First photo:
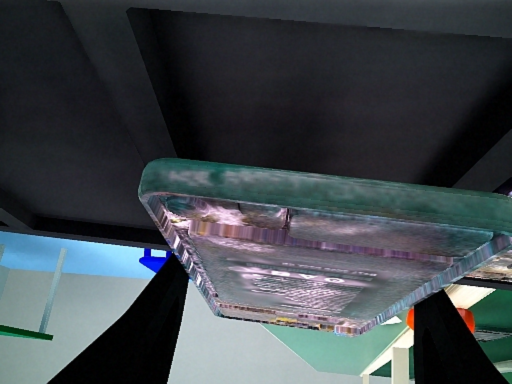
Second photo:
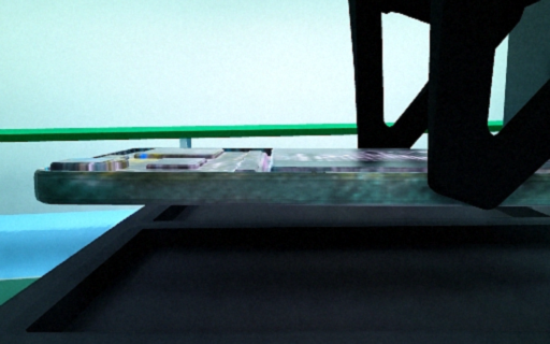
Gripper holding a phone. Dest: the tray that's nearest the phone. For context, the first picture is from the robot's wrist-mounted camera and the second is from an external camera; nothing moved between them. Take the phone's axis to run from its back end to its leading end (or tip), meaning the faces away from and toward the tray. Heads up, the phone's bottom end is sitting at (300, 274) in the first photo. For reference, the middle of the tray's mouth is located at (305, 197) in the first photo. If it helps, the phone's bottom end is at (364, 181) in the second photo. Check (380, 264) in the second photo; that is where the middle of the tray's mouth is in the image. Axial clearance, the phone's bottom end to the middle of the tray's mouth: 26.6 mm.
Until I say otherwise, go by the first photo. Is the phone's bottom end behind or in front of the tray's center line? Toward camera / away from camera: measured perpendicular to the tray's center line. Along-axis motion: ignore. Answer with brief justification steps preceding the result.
The first photo: leading end at (300, 274), tray at (305, 197)
The second photo: leading end at (364, 181), tray at (380, 264)
Let g be the gap along the axis, d the offset away from the first photo's camera, and s the offset to the right in the first photo
s ≈ 0.1 mm
In the first photo it looks 26.8 mm out along the axis: 0.93 g + 0.37 d = 26.8
In the second photo it looks -5.4 mm across the axis (right is positive): -0.95 d + 0.3 s = -5.4
Solving: g = 26.5 mm, d = 5.7 mm
Final answer: Behind
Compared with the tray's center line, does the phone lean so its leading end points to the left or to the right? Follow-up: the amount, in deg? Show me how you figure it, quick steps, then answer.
Leading end at (300, 274)
10 mm back along its center line: (297, 303)
If it were straight, that would be at (298, 303)
The difference has a component of 0.6 px to the left
At about 2.95 px/mm, that's 0.6 / 2.95 = 0.2 mm
Its back end leans asin(0.2 / 10) = 1° that way, so its leading end points to the right
Final answer: Right, 1°
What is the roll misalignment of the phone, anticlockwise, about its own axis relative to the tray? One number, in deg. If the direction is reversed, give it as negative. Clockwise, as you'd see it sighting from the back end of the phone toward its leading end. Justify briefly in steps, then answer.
Across its leading end, its midline runs from (195, 261) to (409, 288)
Matched to the tray, that would run from (194, 261) to (408, 288)
So it's rolled about 1° anticlockwise
Final answer: +1
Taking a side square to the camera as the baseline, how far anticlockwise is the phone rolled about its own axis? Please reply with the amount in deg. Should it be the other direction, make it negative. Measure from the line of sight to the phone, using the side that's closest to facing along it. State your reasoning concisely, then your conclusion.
Across its leading end, its midline runs from (195, 261) to (409, 288)
Square to the camera, that would run from (195, 263) to (410, 287)
So it's rolled about 3° clockwise
Final answer: -3
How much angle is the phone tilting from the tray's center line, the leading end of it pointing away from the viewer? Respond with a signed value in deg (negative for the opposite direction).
+1
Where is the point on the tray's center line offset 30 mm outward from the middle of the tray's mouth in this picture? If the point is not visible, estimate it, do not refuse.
(299, 280)
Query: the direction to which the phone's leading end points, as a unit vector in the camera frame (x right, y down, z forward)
[0.13, -0.91, 0.39]
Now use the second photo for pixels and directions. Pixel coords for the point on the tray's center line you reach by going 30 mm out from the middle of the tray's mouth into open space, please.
(383, 170)
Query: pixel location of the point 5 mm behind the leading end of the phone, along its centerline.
(365, 165)
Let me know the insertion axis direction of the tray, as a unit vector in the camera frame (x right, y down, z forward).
[0.01, 0.99, 0.15]
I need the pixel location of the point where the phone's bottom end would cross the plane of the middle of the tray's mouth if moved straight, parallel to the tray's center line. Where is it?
(363, 265)
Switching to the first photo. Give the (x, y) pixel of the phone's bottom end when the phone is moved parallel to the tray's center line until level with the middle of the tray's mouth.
(305, 203)
